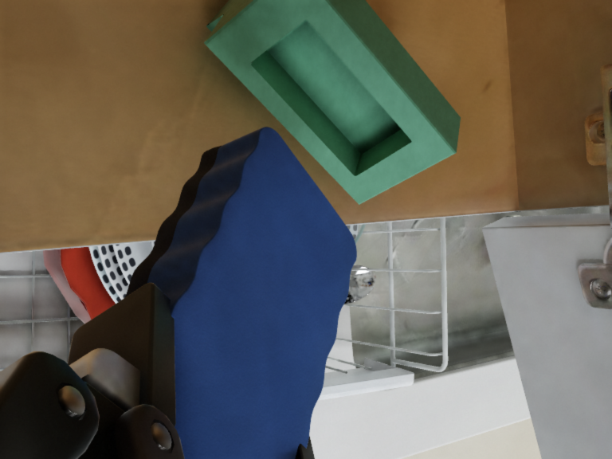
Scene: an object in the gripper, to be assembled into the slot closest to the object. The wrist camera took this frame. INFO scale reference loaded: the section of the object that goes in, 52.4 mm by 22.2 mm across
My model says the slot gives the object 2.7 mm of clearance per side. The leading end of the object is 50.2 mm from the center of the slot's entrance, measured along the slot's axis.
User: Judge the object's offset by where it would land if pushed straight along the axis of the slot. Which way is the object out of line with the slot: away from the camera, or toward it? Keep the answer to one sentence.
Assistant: It is out of line away from the camera.
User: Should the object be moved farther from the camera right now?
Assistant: No
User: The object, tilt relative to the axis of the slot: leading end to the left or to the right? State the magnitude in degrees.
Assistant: Right, 1°
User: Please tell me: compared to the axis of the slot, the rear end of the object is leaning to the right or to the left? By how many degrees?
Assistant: Left, 1°
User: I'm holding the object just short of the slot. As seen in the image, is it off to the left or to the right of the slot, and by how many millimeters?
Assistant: To the left, 3 mm
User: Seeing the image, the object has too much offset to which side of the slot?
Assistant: The left
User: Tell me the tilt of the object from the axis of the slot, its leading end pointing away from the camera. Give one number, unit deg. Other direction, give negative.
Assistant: -1
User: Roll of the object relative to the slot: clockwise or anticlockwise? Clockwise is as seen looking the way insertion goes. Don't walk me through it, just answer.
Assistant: Clockwise
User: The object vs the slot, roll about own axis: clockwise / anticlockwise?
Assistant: Clockwise
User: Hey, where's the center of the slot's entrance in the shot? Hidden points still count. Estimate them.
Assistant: (332, 104)
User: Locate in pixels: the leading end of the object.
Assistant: (288, 195)
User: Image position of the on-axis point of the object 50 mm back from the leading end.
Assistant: (235, 323)
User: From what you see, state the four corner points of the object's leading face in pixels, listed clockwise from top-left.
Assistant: (214, 148), (273, 123), (357, 239), (299, 256)
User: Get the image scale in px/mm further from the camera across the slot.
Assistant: 2.4
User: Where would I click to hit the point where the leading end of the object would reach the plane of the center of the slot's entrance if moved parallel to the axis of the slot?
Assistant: (323, 106)
